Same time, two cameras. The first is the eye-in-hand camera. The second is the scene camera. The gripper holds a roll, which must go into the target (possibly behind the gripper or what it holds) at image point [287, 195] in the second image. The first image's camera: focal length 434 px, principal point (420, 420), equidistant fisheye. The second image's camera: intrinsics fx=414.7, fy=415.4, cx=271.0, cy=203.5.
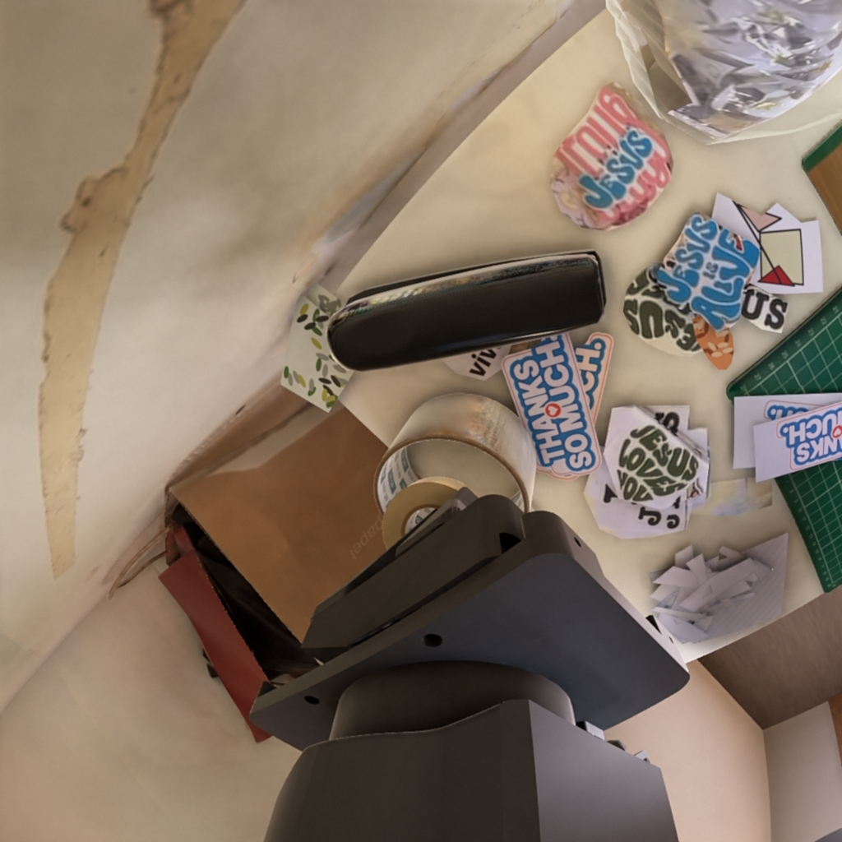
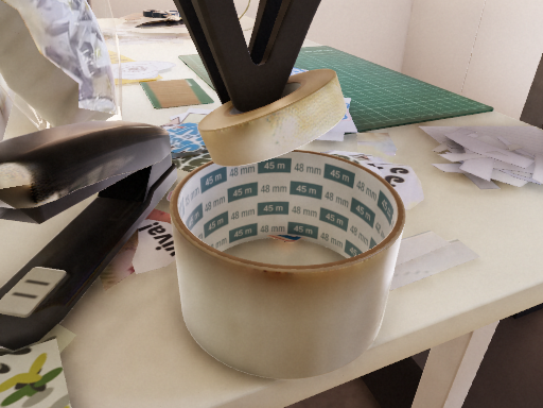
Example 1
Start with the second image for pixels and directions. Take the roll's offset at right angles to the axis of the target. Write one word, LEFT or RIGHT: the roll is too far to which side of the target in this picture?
LEFT
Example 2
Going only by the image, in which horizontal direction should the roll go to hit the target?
Rightward
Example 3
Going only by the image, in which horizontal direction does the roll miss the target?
Leftward
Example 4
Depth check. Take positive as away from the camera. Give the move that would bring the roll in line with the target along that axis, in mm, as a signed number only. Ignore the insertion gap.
-3.3
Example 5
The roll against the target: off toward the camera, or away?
away
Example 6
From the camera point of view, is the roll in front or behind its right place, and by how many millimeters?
Behind, 3.3 mm
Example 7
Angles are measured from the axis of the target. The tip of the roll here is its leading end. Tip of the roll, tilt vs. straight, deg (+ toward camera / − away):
4.6°
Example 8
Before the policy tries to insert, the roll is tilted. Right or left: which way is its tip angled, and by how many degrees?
Right, 22.6 degrees
